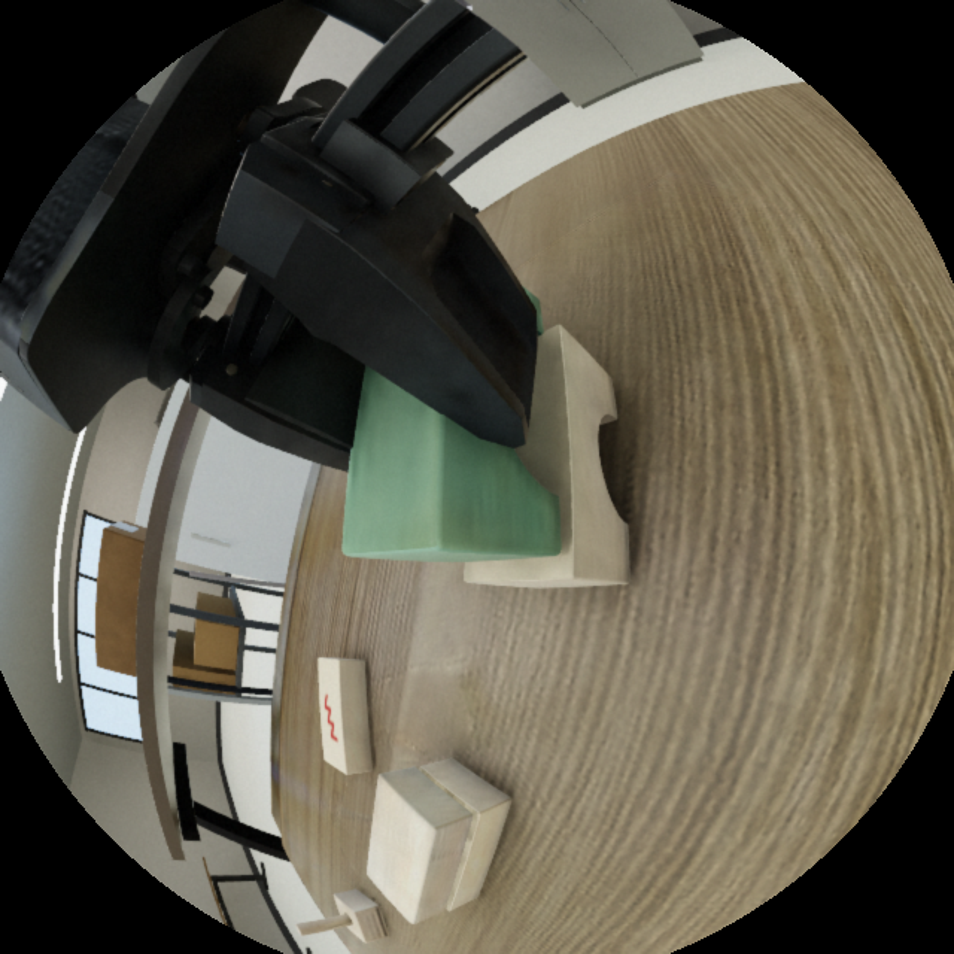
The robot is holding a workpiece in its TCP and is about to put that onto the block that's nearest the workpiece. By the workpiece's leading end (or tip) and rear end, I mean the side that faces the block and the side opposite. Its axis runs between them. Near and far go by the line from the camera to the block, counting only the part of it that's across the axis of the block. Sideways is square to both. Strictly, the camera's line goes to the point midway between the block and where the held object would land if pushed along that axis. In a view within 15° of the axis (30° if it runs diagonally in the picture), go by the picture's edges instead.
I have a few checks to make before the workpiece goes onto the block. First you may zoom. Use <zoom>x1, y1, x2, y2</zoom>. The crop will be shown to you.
<zoom>280, 30, 850, 600</zoom>
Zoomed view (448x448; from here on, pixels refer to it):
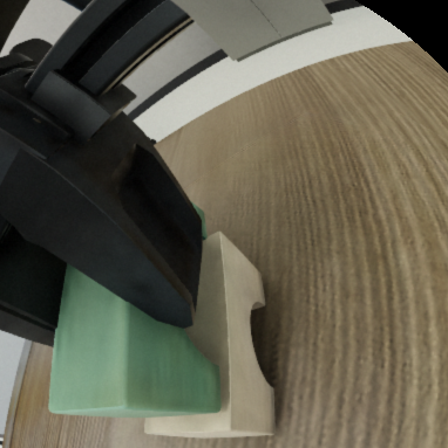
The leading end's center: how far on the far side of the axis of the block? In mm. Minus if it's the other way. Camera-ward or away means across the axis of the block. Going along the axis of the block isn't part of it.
3.5
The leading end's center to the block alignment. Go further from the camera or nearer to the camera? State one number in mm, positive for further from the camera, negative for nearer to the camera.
-3.5
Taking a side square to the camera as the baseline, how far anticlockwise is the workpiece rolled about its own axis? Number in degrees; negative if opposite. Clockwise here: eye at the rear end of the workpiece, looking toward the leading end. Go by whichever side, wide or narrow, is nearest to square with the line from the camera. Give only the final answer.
34.7
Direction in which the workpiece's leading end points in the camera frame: [0.72, 0.20, 0.67]
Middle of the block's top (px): (184, 326)
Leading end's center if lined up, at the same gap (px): (175, 321)
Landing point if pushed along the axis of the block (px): (181, 315)
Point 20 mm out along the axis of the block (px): (132, 299)
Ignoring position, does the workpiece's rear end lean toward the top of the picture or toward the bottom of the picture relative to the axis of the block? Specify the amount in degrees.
Down, 4.4°
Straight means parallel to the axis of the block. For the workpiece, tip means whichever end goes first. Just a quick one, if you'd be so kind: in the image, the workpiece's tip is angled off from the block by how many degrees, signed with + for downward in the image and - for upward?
-4.4°
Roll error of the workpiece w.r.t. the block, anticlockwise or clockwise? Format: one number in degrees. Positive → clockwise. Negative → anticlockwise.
0.5
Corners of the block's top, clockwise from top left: (154, 263), (220, 228), (231, 432), (142, 434)
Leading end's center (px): (172, 310)
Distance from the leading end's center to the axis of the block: 4.2 mm
